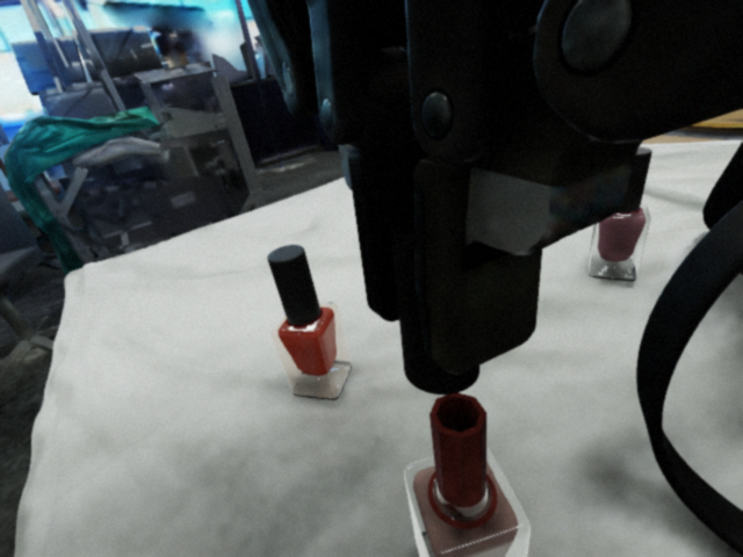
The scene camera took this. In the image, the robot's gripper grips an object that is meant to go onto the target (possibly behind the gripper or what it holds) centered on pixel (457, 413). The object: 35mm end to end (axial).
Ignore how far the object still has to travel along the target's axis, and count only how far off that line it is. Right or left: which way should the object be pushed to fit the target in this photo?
It should be pushed to the right.
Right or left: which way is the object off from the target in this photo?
It's off to the left.
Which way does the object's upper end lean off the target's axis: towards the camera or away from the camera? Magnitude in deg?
away, 3.8 degrees
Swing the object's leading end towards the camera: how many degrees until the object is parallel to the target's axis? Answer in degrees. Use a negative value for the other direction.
-3.8
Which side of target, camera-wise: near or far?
Far.
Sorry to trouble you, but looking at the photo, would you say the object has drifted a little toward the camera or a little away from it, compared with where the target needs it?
away
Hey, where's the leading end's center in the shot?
(441, 368)
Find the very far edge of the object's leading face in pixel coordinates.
(440, 345)
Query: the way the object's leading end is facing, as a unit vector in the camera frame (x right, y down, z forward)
[0.11, 0.88, 0.45]
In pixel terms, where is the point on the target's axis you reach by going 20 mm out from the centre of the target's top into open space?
(454, 347)
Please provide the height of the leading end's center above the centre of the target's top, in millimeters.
9.7 mm
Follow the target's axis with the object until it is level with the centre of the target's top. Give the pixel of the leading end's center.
(443, 397)
